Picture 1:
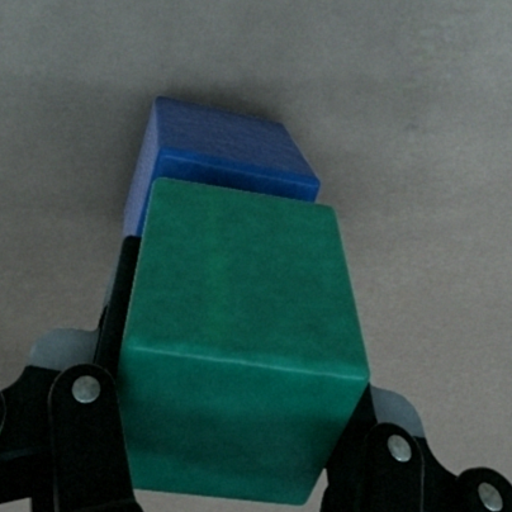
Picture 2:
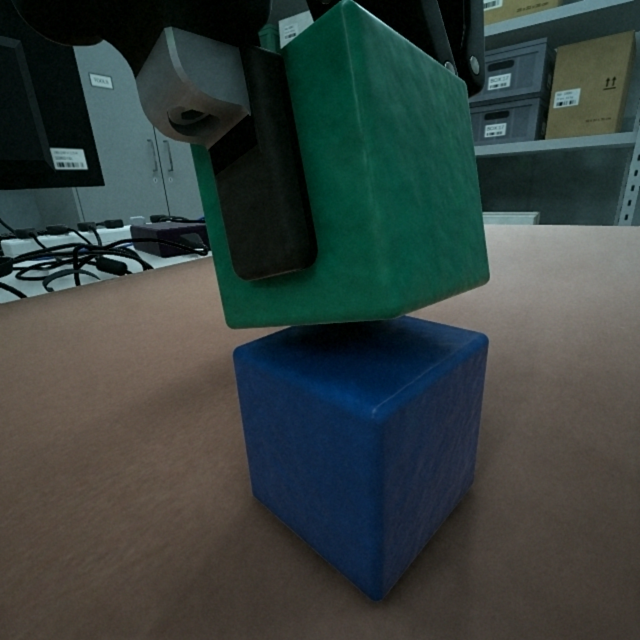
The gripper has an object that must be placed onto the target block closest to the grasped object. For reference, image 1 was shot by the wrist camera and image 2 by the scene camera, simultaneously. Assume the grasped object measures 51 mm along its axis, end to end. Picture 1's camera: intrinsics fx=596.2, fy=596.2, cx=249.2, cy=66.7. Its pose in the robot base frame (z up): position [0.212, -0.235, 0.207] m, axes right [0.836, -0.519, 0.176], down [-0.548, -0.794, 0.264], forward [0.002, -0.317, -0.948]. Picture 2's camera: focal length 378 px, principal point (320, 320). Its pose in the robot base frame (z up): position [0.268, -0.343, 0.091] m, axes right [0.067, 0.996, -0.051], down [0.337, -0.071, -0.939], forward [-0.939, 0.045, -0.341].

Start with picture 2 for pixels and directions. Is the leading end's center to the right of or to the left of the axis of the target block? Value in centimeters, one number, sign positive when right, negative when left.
0.0
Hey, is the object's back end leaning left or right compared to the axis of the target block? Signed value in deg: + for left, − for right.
8
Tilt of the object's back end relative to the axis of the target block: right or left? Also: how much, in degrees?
left, 8°
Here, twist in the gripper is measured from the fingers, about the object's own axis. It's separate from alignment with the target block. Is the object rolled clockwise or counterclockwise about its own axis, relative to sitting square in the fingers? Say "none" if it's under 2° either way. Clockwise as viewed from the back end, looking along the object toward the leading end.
counterclockwise
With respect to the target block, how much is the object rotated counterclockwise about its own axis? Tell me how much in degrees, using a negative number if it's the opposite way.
5
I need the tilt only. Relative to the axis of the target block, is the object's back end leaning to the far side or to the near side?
far side
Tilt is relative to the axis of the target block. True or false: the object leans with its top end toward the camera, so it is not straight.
False
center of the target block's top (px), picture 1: (222, 239)
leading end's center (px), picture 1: (228, 255)
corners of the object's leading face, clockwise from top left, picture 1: (155, 172), (336, 203), (289, 324), (129, 302)
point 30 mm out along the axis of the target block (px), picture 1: (238, 304)
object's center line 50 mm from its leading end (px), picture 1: (225, 434)
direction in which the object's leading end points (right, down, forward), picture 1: [-0.02, -0.47, 0.88]
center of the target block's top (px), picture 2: (360, 339)
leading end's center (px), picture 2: (360, 307)
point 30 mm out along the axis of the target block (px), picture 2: (358, 222)
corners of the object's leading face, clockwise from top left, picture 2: (224, 331), (343, 301), (492, 284), (397, 320)
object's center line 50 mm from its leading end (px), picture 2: (327, 103)
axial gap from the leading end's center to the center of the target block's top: 0.9 cm
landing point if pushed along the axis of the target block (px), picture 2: (361, 340)
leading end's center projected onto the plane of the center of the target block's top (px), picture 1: (223, 238)
